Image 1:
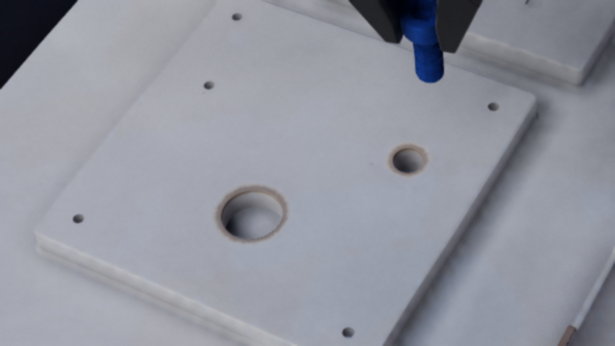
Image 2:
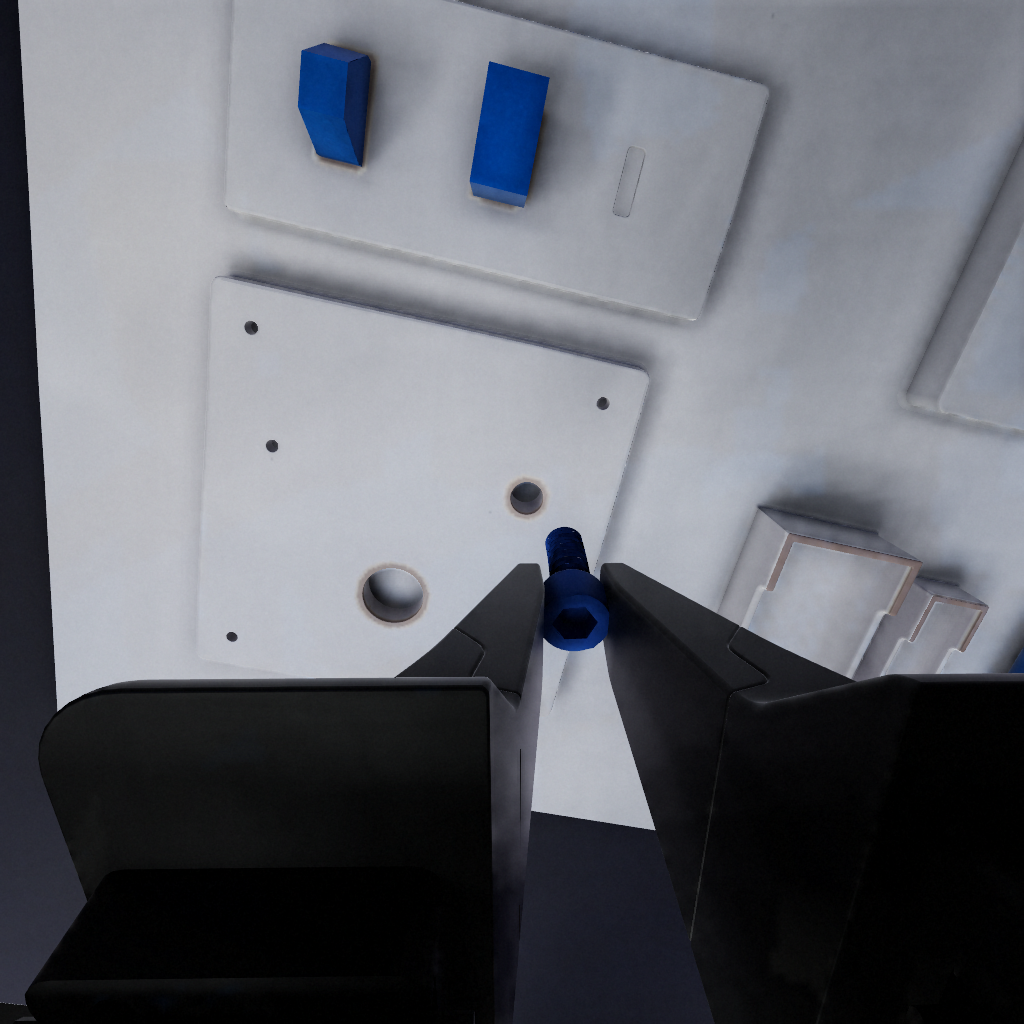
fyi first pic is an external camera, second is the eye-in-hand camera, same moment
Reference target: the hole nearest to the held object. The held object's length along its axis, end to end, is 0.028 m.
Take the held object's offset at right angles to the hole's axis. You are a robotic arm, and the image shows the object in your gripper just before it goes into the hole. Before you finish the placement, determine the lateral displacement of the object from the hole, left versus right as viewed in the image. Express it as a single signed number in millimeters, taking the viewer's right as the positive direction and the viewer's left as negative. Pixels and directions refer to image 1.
+7.3 mm
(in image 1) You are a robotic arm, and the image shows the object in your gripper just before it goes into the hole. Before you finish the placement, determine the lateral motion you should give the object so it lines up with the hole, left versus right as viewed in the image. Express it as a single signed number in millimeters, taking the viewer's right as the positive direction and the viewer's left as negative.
-7.3 mm
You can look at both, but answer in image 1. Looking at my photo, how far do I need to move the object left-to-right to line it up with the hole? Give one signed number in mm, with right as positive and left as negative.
-7.3 mm
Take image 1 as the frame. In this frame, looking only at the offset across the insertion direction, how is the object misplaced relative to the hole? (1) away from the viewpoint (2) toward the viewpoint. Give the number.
1
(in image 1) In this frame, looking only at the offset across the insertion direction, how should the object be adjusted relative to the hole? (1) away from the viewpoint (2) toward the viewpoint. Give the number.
2
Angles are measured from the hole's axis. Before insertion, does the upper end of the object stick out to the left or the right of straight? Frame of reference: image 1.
left
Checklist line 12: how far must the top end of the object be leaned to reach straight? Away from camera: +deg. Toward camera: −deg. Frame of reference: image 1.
6.1°
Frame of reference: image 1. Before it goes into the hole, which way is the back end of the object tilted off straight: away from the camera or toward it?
The back end is tilted 6.1° toward the camera.
